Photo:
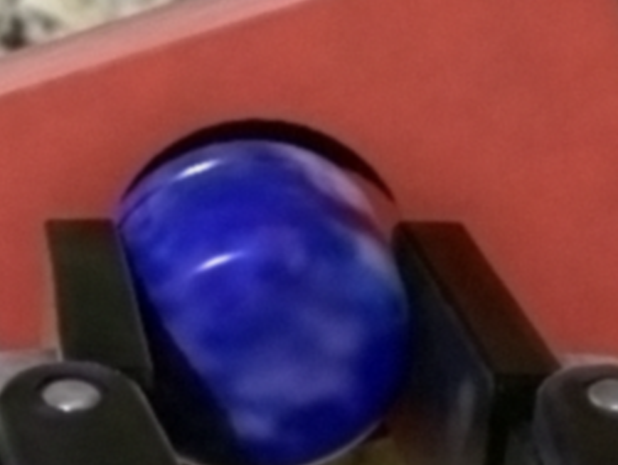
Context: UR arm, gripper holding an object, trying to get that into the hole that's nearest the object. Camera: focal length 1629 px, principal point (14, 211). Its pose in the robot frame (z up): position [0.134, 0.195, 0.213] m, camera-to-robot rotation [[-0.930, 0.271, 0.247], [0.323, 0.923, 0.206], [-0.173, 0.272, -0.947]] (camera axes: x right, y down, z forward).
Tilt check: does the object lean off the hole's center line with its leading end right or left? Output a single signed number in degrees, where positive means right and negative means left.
-12
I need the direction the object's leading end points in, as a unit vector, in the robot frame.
[0.09, -0.30, -0.95]
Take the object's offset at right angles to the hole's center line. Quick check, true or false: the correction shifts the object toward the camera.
False
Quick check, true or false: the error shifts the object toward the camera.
True
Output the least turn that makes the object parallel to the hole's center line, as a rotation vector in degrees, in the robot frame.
[18, 5, 0]
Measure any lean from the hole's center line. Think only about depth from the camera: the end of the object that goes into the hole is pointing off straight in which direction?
Toward the camera
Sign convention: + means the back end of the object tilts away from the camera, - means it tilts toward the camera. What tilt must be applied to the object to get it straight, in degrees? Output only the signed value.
-14
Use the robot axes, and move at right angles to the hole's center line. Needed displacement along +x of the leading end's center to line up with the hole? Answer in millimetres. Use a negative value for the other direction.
-0.5
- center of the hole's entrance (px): (256, 265)
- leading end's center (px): (239, 265)
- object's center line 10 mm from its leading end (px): (252, 318)
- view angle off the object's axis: 34 degrees
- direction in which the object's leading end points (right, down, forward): [-0.02, -0.51, 0.86]
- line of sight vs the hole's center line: 18 degrees
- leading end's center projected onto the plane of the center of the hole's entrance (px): (243, 239)
